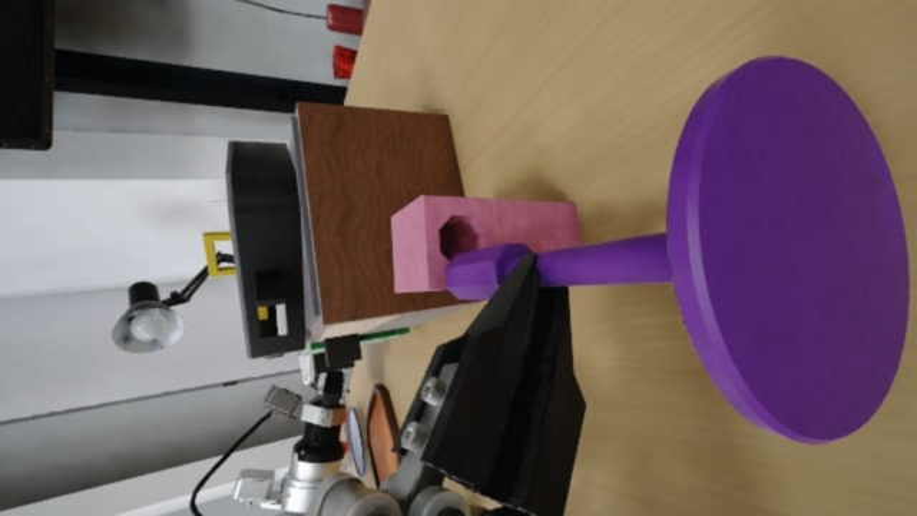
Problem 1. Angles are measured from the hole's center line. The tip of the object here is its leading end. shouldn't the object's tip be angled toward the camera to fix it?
yes

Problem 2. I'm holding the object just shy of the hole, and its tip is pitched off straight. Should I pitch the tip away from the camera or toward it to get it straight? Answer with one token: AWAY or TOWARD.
TOWARD

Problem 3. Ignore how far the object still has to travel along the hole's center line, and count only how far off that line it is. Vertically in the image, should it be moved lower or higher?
Higher

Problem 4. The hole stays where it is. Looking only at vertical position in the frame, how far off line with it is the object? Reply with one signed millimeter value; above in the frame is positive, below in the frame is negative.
-14 mm

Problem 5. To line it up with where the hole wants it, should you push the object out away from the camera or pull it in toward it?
Push out

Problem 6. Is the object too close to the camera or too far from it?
Too close

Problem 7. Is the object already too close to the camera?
Yes
